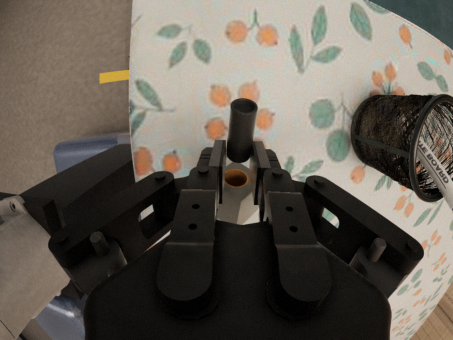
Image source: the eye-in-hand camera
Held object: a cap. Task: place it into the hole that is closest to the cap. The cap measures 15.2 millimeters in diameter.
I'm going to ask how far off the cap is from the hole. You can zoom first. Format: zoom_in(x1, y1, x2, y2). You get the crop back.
zoom_in(150, 70, 290, 210)
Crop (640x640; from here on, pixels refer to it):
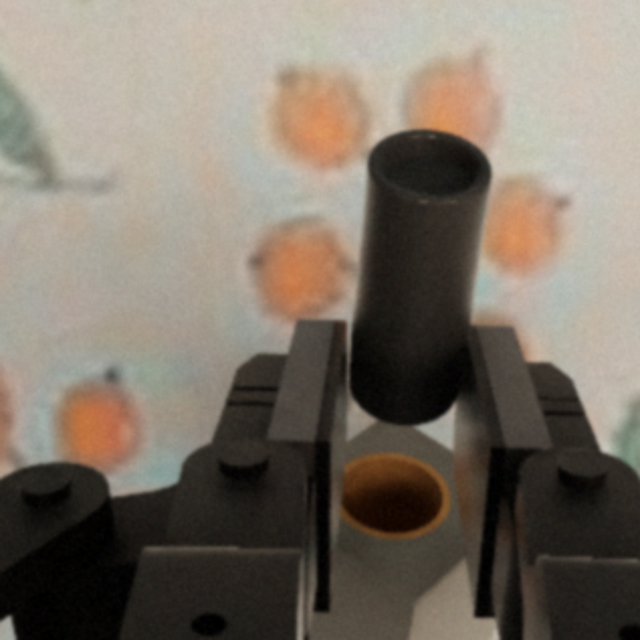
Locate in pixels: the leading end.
(403, 383)
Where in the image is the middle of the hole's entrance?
(391, 494)
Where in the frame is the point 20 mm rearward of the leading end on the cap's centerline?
(417, 276)
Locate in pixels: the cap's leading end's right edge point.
(458, 391)
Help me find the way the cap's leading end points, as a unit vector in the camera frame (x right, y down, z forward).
[-0.04, 0.60, 0.80]
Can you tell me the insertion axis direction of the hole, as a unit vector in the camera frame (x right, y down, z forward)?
[-0.07, 0.73, 0.68]
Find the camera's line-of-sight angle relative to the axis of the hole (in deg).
45.1
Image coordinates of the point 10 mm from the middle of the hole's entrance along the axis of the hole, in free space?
(397, 446)
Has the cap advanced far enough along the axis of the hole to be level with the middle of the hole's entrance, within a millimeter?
No
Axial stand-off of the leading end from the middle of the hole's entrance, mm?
23 mm
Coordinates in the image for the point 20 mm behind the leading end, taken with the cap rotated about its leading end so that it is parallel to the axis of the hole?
(420, 259)
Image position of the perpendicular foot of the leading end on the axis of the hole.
(407, 375)
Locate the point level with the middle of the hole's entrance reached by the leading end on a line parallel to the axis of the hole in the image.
(387, 503)
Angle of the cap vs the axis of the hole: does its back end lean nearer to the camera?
Yes
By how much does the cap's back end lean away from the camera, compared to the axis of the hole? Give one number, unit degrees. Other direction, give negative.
-9.9
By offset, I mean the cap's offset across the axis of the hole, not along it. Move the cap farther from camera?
Yes
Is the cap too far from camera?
No
